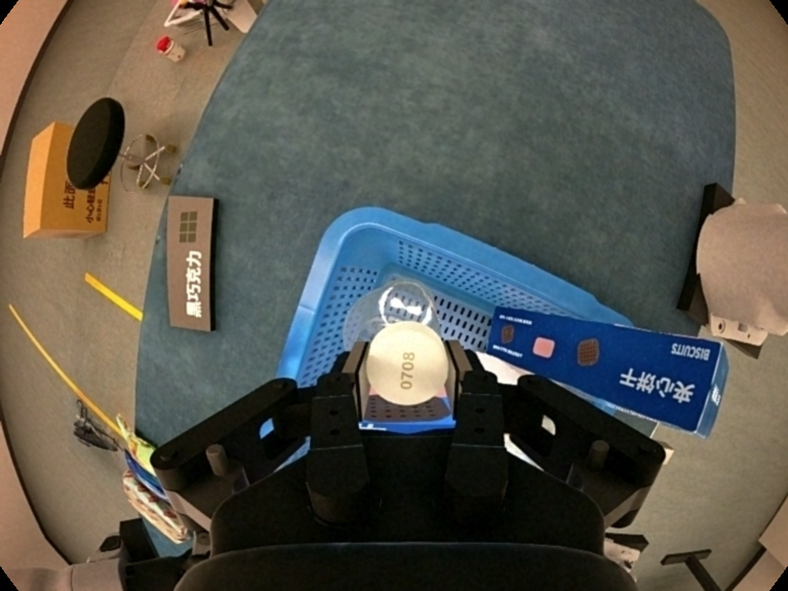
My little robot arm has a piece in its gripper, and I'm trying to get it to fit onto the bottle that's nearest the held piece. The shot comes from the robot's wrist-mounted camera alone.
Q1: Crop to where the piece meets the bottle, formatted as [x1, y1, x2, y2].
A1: [330, 280, 490, 440]
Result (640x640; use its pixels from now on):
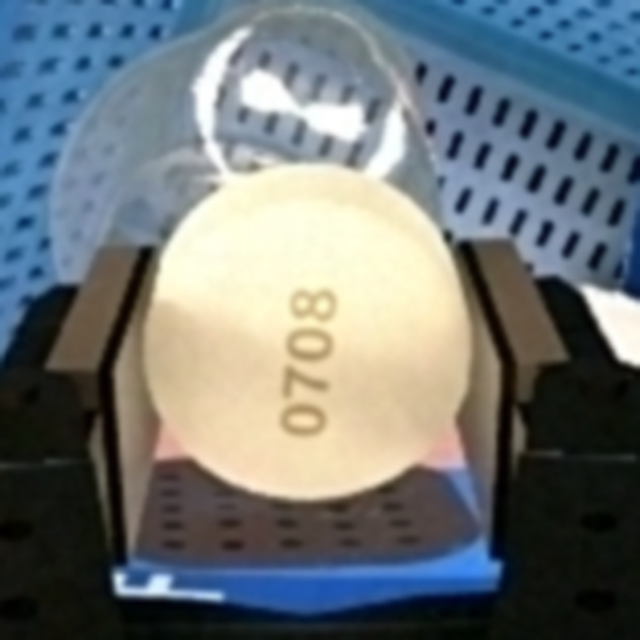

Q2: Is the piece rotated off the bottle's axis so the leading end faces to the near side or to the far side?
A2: near side

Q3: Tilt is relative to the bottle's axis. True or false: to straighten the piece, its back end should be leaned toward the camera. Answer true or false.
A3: true

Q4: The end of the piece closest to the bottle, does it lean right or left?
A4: It leans left.

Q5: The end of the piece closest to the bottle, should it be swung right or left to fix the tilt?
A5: It should be swung right.

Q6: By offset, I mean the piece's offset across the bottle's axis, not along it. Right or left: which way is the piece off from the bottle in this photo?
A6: It's off to the right.

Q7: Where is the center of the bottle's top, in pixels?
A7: (214, 288)

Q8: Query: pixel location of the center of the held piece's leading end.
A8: (307, 303)

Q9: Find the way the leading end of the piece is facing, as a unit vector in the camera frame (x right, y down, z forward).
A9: [0.03, -0.23, 0.97]

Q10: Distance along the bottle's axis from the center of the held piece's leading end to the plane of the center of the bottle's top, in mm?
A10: 5.2 mm

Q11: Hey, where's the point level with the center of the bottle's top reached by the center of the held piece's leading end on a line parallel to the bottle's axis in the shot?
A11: (309, 291)

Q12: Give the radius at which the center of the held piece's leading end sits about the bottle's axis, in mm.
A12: 11.9 mm
